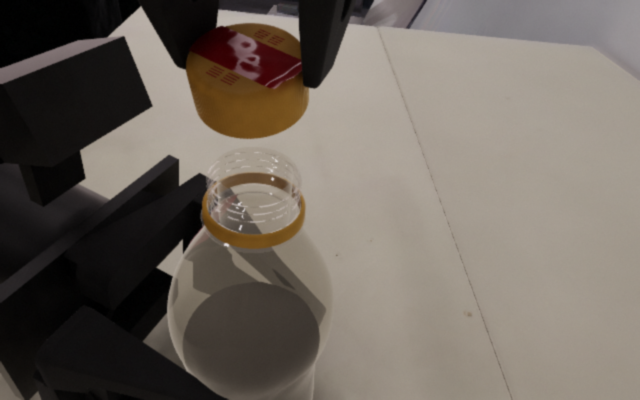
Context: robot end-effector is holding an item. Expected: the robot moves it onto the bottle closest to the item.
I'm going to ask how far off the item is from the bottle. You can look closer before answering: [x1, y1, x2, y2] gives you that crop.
[90, 40, 380, 330]
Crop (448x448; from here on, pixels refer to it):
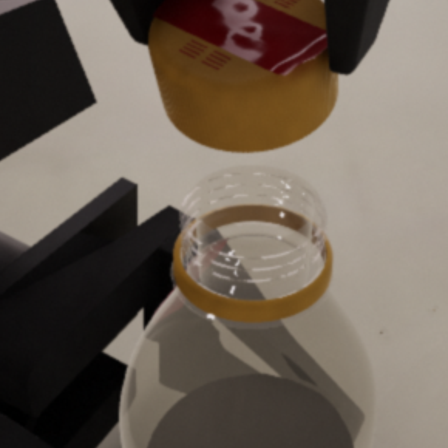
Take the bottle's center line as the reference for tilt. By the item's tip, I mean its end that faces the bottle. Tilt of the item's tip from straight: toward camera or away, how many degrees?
Away, 15°
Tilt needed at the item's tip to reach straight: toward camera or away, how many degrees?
Toward, 15°
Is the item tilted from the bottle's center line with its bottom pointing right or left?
right
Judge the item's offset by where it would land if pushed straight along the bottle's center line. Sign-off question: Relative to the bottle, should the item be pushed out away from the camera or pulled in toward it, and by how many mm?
In toward the camera, 5 mm
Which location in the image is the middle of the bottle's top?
(255,201)
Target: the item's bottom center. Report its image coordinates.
(251,88)
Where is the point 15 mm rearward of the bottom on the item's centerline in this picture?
(240,12)
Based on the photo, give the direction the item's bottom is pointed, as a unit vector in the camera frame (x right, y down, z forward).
[-0.02, 0.57, 0.82]
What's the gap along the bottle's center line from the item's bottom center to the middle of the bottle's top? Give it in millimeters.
20 mm
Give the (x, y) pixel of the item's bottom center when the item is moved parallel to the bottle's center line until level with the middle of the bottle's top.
(251,184)
